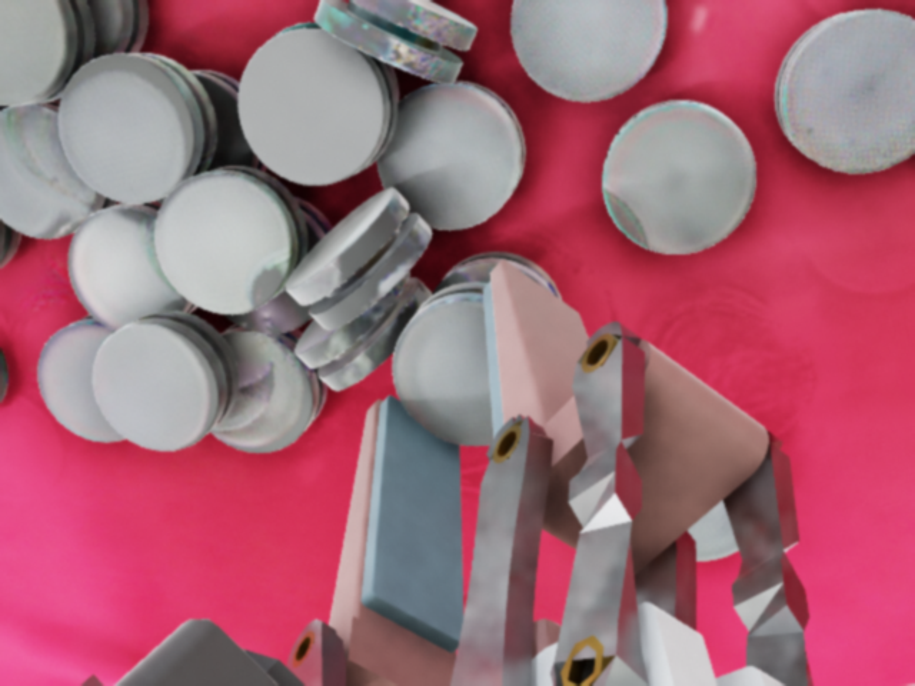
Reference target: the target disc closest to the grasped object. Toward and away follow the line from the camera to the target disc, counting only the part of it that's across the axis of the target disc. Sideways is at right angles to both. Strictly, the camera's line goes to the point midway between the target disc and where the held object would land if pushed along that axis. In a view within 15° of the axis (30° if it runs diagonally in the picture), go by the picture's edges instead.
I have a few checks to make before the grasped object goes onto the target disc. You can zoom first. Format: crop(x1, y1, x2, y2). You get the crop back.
crop(340, 170, 620, 450)
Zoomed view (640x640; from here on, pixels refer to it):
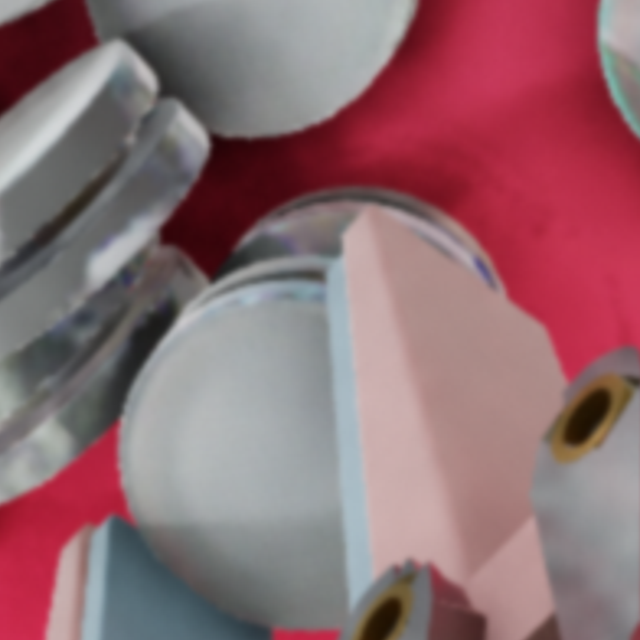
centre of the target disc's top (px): (344, 367)
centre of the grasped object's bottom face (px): (317, 419)
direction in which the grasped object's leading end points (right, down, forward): [0.18, -0.35, 0.92]
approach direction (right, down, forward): [0.17, -0.29, 0.94]
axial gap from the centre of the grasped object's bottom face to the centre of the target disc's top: 18 mm
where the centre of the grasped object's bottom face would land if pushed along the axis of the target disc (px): (344, 365)
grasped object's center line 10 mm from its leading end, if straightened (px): (300, 452)
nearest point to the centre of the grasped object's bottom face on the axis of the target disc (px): (316, 421)

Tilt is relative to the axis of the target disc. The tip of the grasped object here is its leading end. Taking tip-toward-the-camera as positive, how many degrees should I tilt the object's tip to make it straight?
-3 degrees

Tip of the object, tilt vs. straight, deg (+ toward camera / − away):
3°
